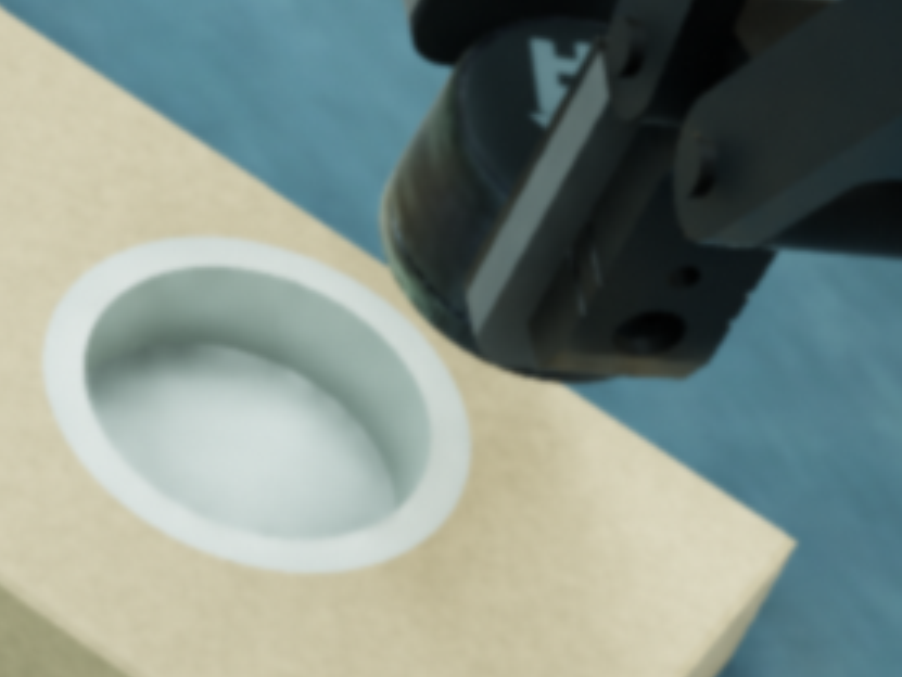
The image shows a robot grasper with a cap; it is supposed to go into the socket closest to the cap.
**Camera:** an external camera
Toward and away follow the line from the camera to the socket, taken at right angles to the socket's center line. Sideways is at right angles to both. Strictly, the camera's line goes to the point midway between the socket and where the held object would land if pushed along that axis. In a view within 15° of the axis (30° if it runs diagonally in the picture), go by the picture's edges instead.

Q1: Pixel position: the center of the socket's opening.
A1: (258, 399)
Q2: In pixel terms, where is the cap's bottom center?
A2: (531, 257)
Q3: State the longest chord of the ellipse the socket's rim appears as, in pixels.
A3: 363 px
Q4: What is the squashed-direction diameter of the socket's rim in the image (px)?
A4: 252 px
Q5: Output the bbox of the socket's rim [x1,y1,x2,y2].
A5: [84, 266, 431, 539]
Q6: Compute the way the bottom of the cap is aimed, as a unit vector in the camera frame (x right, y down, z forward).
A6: [-0.25, 0.60, 0.76]
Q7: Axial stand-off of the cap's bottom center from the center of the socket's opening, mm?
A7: 23 mm
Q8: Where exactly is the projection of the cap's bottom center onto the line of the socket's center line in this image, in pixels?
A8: (327, 240)
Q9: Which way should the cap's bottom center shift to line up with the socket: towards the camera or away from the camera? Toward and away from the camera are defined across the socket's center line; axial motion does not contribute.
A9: towards
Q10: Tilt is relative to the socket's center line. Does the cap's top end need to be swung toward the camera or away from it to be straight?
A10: The top end needs to be swung away from the camera.
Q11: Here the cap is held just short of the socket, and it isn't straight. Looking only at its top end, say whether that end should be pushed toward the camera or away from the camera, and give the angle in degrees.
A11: Away from the camera, 4°
